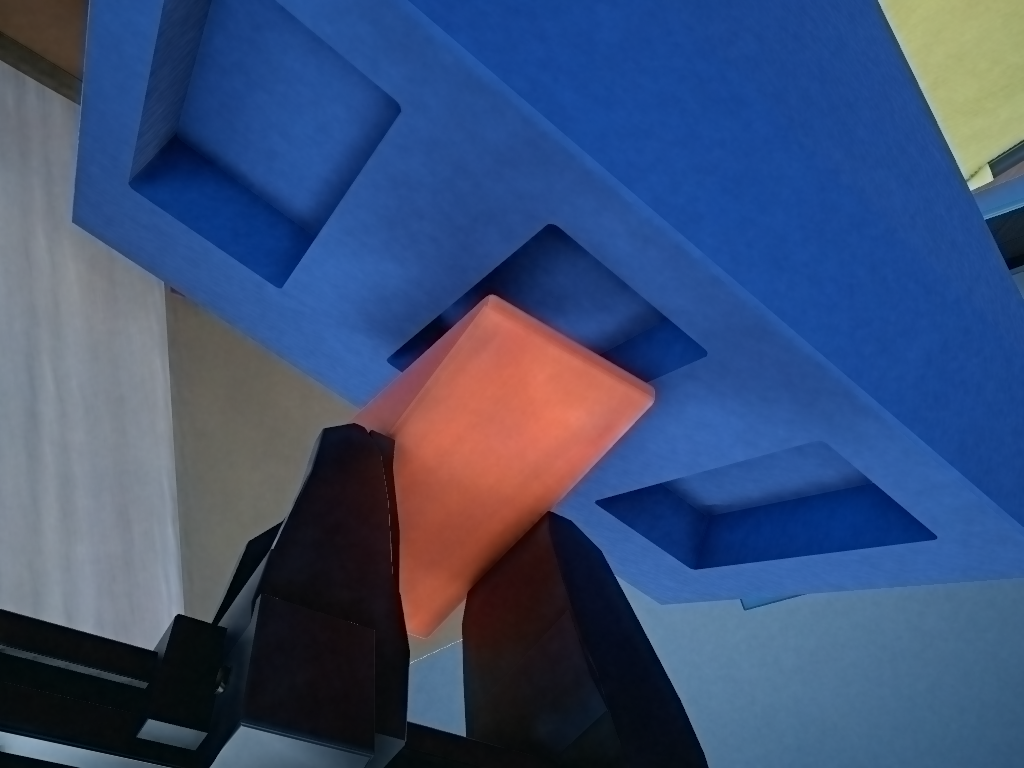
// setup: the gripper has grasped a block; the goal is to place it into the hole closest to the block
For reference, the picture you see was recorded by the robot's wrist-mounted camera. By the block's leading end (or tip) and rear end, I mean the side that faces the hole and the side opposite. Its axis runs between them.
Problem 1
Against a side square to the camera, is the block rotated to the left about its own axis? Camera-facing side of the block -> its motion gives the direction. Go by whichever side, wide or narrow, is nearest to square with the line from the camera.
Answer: No
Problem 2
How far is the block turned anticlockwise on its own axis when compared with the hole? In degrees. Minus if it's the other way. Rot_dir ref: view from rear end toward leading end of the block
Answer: -0.9
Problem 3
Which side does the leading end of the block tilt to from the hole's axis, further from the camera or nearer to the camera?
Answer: Further
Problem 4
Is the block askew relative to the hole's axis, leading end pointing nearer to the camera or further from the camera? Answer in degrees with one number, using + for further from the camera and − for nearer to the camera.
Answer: 5.0
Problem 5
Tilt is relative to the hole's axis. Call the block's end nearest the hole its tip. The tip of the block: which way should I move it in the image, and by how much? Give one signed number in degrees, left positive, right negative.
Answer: -12.8°
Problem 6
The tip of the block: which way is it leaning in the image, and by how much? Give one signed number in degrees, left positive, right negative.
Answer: 12.8°
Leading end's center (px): [468, 420]
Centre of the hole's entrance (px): [524, 357]
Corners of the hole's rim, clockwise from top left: [384, 360], [550, 221], [713, 353], [507, 444]
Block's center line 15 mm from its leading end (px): [451, 504]
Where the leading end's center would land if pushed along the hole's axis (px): [502, 349]
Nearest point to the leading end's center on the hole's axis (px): [490, 429]
